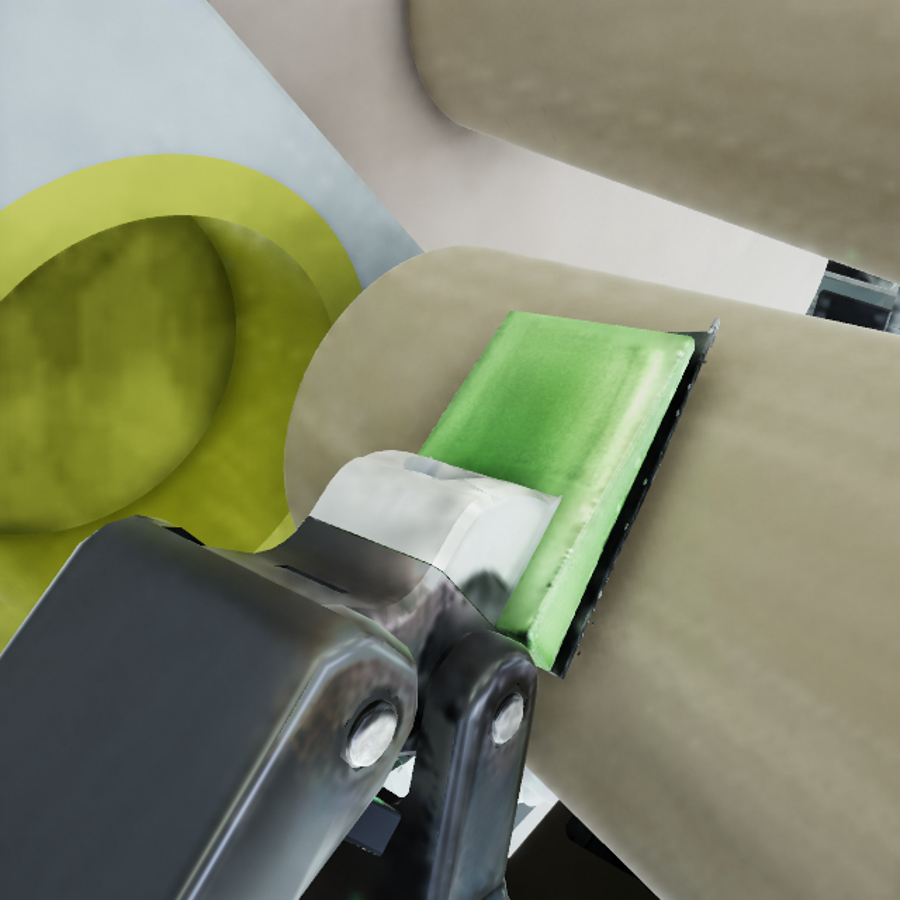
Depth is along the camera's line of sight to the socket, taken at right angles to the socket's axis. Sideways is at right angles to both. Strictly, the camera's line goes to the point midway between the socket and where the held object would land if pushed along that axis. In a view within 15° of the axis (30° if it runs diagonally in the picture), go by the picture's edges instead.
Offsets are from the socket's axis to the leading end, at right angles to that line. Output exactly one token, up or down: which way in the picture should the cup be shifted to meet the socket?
down
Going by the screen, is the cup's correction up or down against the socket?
The correction is down on the screen.
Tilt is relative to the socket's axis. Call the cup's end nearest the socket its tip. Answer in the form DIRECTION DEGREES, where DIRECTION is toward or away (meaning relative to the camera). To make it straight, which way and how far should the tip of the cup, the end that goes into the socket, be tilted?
toward 6
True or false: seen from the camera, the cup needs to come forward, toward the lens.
True
